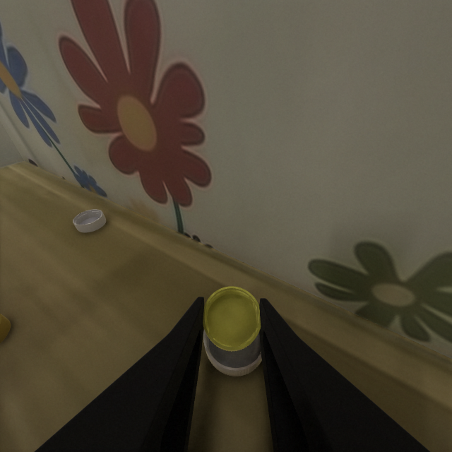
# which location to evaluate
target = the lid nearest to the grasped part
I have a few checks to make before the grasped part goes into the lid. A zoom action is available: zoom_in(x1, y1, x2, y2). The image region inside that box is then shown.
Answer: zoom_in(140, 280, 280, 420)
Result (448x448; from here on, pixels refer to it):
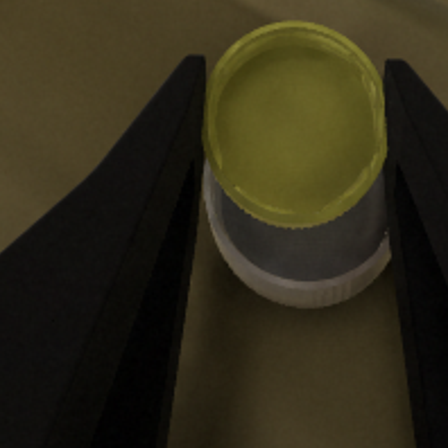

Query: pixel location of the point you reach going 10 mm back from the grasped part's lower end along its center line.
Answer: (295, 115)

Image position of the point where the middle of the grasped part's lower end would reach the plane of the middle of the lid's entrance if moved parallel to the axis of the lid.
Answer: (295, 189)

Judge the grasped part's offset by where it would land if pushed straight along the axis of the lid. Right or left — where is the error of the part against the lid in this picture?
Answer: Left

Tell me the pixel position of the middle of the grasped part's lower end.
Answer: (294, 128)

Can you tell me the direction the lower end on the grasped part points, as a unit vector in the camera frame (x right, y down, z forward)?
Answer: [0.00, 0.58, 0.82]

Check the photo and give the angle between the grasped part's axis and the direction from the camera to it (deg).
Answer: 11

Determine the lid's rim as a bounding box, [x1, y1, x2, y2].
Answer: [209, 82, 402, 281]

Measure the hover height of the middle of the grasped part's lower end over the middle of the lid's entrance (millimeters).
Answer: 23.7

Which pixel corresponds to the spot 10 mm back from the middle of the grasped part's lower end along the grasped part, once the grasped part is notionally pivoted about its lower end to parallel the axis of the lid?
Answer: (293, 97)

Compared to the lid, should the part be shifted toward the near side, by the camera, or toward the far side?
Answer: Toward the far side, 3.4 mm.

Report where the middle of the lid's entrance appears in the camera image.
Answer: (305, 171)

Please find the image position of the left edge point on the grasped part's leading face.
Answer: (206, 127)

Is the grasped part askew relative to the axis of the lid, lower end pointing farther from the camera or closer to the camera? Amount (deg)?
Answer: 16° farther
